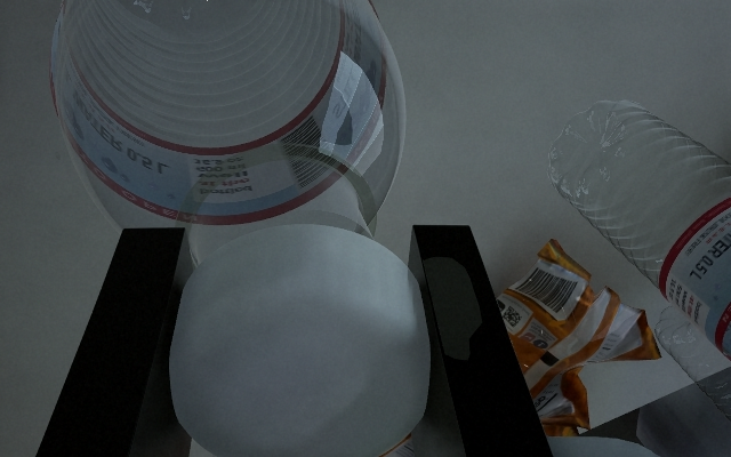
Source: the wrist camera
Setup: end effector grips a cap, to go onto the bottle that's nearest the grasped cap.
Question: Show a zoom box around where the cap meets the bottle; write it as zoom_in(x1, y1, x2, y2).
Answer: zoom_in(100, 47, 510, 457)
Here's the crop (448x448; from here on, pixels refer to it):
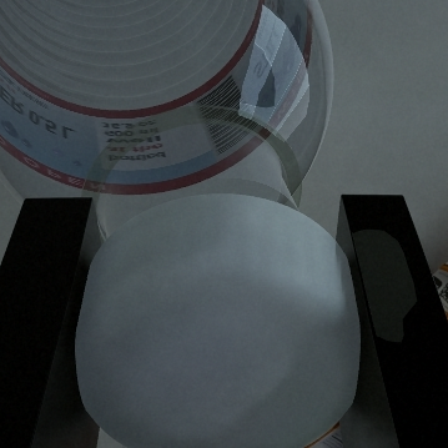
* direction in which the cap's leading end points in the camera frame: [-0.07, -0.57, 0.82]
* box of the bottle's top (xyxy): [111, 178, 306, 329]
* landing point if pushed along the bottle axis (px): (210, 262)
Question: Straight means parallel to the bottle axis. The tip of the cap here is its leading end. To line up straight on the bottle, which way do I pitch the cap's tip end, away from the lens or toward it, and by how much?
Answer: Toward the lens, 5°
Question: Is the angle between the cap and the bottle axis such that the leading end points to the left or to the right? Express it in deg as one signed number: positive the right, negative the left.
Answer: 12
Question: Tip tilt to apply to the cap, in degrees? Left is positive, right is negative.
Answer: +12°
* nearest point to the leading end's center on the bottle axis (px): (225, 297)
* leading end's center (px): (222, 300)
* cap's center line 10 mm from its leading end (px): (221, 373)
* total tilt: 13 degrees
